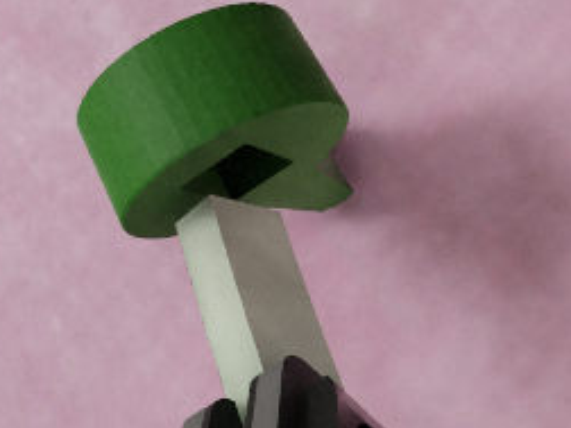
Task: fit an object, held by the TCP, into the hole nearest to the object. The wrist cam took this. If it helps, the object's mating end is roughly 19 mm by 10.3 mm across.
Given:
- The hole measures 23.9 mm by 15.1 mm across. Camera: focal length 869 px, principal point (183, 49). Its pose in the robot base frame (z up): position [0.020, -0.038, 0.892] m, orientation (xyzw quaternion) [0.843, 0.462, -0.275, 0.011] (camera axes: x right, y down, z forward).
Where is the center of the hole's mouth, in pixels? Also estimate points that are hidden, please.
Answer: (239, 175)
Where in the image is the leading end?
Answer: (228, 217)
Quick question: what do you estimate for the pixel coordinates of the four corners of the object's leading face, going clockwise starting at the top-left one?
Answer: (174, 224), (209, 194), (280, 211), (246, 238)
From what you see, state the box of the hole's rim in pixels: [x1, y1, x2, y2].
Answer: [177, 143, 294, 202]
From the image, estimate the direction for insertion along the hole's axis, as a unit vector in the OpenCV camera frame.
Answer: [-0.42, -0.78, 0.45]
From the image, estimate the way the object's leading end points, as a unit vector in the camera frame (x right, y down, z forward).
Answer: [-0.28, -0.72, 0.63]
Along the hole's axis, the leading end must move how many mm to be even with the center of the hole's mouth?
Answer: 5.2 mm
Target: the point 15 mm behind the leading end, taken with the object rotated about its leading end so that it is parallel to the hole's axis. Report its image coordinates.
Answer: (266, 290)
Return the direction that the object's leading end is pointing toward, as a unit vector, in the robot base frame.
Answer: [-0.97, 0.03, -0.24]
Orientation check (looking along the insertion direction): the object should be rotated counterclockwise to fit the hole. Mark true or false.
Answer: False
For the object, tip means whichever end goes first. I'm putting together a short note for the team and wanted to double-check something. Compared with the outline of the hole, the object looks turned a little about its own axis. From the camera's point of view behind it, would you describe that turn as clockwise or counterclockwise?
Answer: Counterclockwise
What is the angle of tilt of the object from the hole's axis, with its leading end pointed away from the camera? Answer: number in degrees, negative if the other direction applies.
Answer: 12
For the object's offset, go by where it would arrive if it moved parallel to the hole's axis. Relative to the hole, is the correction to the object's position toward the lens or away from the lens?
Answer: Toward the lens
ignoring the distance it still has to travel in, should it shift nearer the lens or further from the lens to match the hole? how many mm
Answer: nearer the lens, 3.7 mm
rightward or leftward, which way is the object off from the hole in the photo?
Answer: leftward
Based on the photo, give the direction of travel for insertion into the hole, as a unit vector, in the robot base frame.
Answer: [-1.00, 0.00, 0.00]
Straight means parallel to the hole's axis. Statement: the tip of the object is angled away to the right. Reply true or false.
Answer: true
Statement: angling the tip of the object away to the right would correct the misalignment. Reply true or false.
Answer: false
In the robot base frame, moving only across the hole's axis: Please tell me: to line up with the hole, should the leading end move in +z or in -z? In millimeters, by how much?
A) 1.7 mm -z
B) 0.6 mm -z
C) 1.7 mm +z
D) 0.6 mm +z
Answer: C
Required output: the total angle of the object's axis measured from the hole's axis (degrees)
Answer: 14
